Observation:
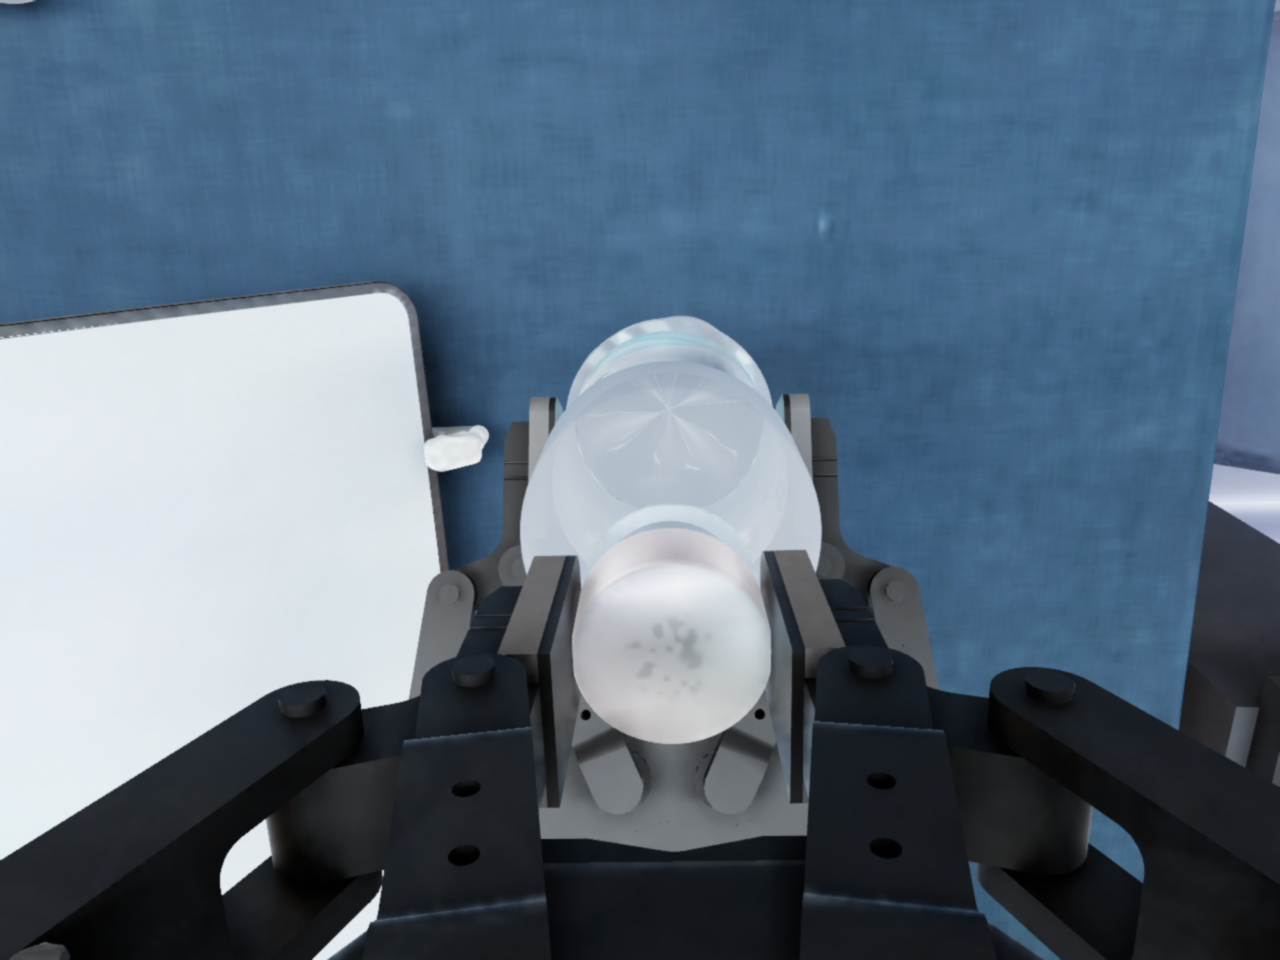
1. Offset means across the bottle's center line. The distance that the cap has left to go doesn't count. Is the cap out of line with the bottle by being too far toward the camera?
Yes
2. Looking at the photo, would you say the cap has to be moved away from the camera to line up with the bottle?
Yes
